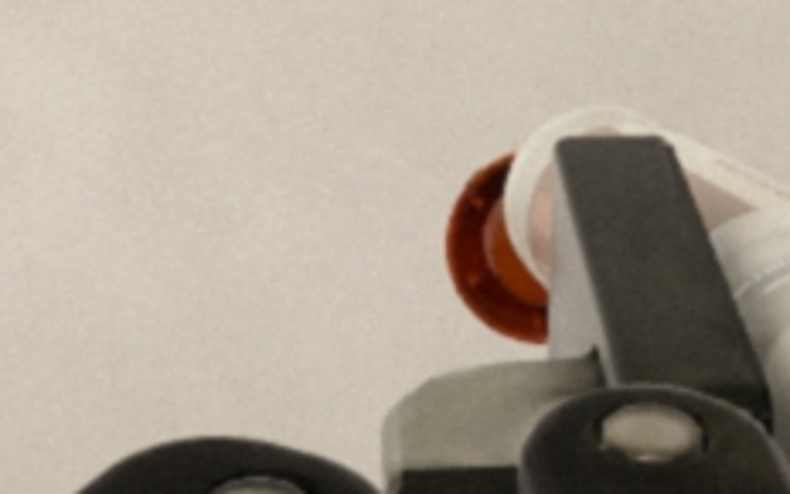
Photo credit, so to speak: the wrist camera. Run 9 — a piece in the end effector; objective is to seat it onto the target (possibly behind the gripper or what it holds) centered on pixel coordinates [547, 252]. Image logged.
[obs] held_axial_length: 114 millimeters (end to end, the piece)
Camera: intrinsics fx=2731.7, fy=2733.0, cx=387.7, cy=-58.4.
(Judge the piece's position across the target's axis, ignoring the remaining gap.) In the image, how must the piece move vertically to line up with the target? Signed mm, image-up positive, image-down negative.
-4.6 mm
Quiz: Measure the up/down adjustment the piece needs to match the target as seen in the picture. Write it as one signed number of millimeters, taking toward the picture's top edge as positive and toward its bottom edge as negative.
-4.6 mm
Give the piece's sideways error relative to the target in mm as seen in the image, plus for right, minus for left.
+4.7 mm
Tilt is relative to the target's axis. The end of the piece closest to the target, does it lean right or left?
It leans left.
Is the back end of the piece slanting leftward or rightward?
It slants rightward.
